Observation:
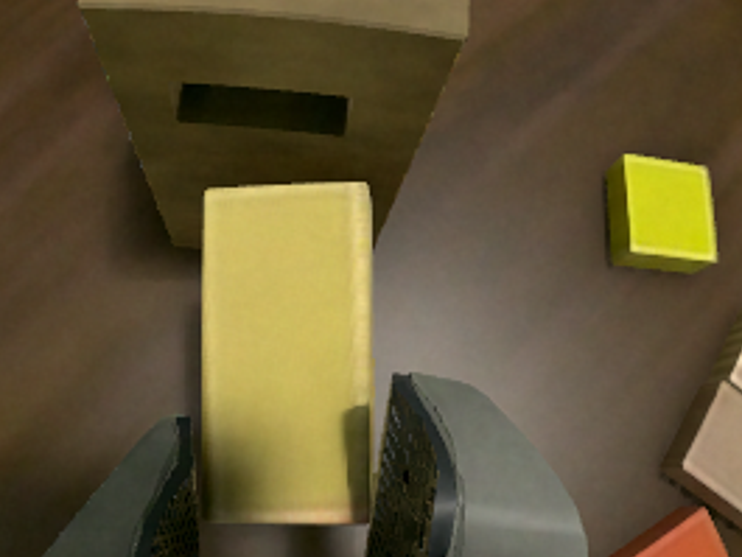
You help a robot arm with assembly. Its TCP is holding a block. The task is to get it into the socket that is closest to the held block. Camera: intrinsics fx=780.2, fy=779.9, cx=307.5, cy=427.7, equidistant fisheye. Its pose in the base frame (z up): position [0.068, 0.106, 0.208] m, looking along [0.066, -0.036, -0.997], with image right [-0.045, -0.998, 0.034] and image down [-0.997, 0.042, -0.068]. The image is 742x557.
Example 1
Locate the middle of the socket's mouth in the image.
(259, 109)
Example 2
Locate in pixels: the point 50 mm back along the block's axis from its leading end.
(290, 465)
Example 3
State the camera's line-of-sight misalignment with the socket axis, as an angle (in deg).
63°
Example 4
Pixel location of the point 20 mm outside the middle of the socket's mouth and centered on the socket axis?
(245, 218)
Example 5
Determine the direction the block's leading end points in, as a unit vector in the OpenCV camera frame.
[0.00, -1.00, -0.01]
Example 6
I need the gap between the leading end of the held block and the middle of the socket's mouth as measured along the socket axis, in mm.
9 mm
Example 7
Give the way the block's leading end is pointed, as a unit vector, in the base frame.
[1.00, -0.04, 0.08]
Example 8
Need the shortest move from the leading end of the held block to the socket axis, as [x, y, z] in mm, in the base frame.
[0.9, 6.2, 16.8]
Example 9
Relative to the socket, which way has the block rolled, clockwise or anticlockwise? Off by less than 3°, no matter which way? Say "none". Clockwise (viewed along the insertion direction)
Anticlockwise
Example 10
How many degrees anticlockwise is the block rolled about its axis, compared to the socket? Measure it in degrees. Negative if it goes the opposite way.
10
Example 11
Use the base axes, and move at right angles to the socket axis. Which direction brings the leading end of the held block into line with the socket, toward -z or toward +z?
+z
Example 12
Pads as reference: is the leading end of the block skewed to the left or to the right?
Left
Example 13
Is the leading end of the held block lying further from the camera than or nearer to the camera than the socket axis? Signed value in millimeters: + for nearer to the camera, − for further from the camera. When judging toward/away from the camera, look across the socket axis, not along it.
-16
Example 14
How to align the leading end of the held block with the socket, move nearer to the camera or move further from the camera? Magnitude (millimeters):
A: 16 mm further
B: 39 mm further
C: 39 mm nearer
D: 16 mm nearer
D
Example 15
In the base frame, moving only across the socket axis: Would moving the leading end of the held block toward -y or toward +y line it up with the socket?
+y
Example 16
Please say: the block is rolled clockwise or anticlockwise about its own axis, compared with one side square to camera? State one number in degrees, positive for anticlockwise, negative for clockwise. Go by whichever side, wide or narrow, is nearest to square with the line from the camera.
9
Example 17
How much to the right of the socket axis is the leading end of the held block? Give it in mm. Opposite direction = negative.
7
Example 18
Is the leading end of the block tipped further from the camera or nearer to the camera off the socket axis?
Nearer
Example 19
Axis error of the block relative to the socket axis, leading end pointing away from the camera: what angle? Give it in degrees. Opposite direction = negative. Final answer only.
-4
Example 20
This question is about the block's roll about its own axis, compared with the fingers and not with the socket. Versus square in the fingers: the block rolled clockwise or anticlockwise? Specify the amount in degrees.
Anticlockwise, 9°
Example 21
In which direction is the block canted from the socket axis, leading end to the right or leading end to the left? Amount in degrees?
Left, 6°
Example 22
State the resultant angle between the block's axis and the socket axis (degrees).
7°
